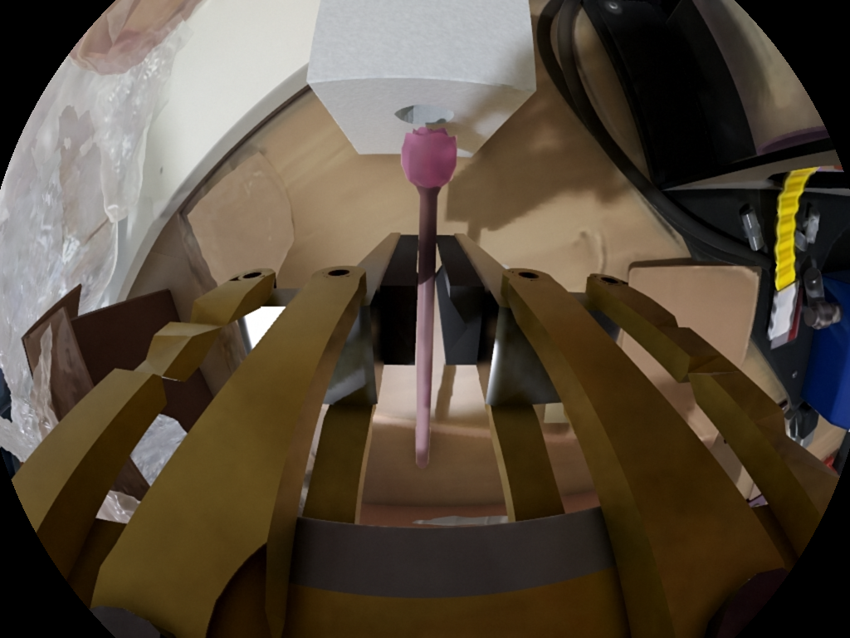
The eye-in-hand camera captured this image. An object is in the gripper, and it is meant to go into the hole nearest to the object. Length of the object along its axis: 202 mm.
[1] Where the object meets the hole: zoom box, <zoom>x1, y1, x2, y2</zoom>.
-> <zoom>340, 70, 620, 350</zoom>
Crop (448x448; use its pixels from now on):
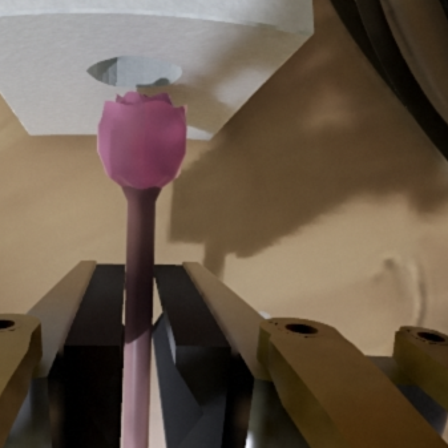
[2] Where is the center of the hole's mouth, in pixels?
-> (135, 73)
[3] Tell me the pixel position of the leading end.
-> (144, 93)
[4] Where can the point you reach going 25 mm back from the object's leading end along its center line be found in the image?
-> (141, 197)
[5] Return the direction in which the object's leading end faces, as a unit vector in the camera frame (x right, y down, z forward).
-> [0.02, -0.85, -0.52]
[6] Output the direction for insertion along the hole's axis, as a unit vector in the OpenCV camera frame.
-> [0.03, -0.96, -0.29]
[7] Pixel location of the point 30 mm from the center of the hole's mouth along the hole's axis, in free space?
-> (130, 198)
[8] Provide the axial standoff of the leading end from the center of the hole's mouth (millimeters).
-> 4
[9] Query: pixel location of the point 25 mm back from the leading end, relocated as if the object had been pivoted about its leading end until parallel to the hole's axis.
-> (140, 197)
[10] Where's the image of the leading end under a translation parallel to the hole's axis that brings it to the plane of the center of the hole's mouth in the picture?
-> (144, 75)
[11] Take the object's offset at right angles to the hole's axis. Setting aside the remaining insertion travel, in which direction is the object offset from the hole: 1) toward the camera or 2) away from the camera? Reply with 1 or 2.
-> 2
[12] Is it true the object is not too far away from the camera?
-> No
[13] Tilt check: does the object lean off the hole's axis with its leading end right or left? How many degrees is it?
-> 0.6° left
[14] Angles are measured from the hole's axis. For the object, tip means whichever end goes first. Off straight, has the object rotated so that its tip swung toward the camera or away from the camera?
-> Toward the camera
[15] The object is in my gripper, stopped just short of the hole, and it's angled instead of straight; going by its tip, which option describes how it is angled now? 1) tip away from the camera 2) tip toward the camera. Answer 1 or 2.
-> 2
